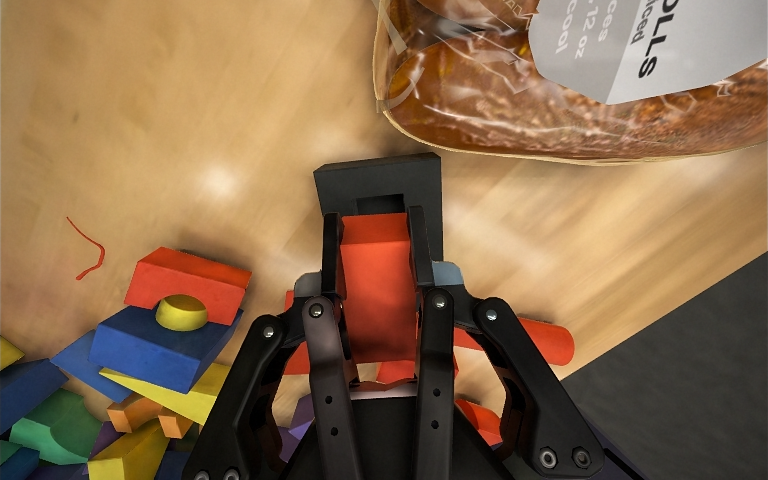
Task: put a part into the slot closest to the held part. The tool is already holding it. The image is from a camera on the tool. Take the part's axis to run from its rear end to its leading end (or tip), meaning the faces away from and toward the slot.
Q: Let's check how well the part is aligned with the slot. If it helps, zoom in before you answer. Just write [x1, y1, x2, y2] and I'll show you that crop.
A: [250, 130, 460, 340]
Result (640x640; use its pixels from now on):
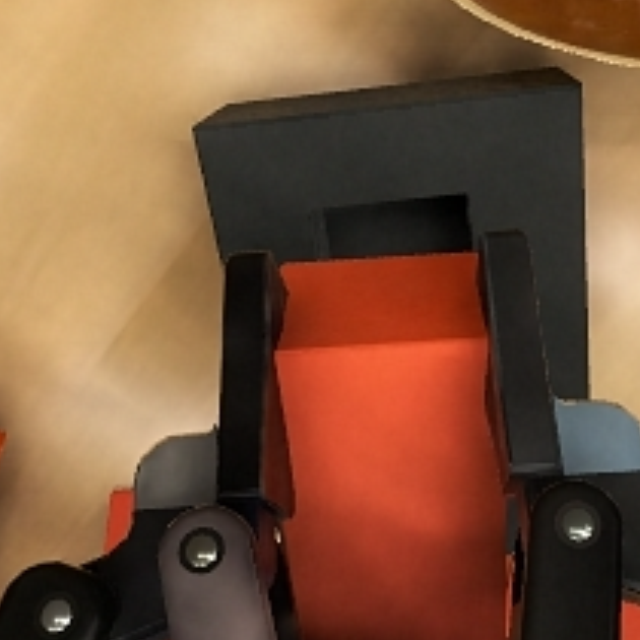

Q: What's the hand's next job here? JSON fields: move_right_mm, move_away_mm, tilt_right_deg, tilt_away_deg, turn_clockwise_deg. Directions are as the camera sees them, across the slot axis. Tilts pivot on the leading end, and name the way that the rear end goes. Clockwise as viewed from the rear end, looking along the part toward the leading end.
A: {"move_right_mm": 2.4, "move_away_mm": 0.0, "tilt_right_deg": -4, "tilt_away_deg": -2, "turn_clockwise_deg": -4}

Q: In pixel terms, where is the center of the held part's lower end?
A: x=390, y=427

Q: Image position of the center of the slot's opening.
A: x=405, y=348

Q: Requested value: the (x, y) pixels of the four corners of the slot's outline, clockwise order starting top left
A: x=308, y=209, x=468, y=192, x=491, y=470, x=352, y=481

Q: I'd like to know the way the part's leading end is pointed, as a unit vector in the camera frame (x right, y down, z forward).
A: [-0.05, -0.43, 0.90]

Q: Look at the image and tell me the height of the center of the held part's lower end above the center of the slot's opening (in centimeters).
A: 3.9

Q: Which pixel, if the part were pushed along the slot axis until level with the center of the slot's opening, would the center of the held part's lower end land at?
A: x=396, y=348

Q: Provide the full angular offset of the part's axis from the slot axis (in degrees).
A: 4
